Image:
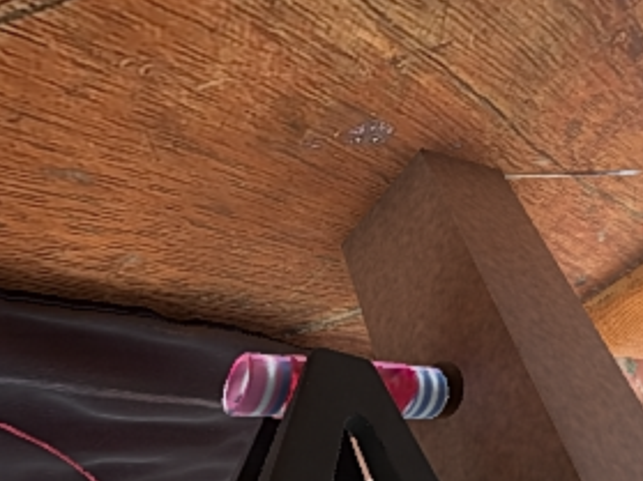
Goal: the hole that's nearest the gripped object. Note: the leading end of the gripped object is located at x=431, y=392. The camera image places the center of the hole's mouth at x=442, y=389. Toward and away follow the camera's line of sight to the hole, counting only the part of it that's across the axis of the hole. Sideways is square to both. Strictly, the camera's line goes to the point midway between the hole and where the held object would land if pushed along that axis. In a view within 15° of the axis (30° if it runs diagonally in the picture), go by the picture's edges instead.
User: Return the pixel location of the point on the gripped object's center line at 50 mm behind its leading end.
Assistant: x=235, y=383
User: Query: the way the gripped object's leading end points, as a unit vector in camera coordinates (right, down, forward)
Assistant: [0.81, 0.27, 0.52]
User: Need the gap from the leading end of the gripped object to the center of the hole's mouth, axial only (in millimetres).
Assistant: 3.3 mm
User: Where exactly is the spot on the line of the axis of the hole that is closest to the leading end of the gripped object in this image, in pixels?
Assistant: x=432, y=389
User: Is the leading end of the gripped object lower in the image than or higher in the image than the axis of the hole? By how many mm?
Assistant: lower, 0.6 mm
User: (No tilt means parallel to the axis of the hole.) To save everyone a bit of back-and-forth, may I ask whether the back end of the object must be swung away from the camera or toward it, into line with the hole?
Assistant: Toward
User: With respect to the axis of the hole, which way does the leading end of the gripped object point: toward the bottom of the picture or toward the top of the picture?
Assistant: down
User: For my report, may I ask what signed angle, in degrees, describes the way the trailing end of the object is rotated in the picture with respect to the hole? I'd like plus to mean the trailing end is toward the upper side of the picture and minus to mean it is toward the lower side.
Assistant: +3°
